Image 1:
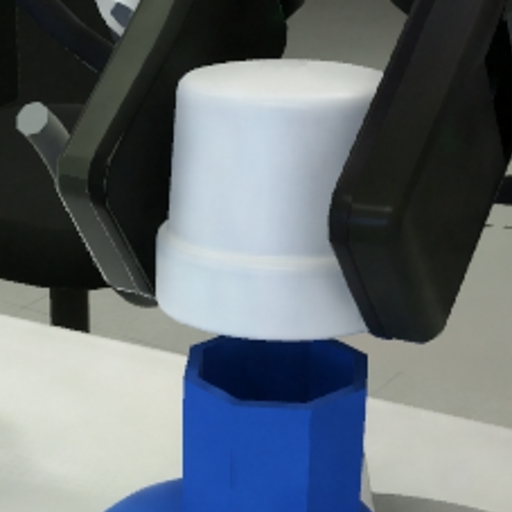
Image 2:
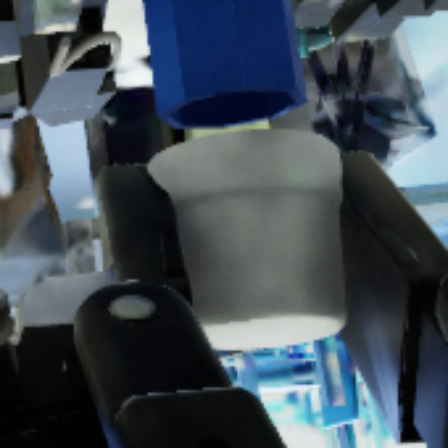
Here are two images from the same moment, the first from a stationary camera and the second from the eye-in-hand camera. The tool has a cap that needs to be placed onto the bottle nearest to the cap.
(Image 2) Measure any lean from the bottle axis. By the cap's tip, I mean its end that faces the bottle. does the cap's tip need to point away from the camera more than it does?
no
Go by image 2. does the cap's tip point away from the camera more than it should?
yes
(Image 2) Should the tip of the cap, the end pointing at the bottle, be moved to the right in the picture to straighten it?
No
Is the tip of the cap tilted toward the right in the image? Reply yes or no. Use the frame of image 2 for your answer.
yes
